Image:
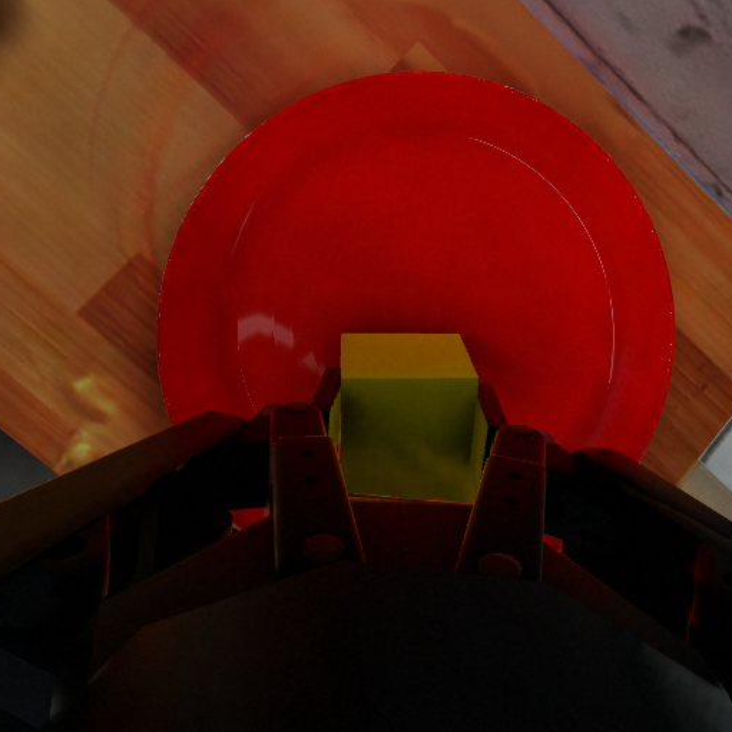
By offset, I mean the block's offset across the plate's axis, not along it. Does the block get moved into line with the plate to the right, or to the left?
right
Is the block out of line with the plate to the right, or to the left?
left
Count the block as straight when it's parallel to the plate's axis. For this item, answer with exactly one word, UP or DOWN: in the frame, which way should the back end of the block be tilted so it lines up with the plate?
UP
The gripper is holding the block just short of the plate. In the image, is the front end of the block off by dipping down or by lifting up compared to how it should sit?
up
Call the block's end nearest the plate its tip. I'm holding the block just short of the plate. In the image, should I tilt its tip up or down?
Down
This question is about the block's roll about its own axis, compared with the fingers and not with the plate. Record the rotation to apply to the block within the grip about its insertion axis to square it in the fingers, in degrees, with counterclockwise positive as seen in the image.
-4°
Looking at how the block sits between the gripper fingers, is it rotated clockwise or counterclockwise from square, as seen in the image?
Counterclockwise
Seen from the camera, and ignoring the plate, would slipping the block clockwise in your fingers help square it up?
Yes
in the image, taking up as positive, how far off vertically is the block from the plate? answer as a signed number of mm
-21 mm
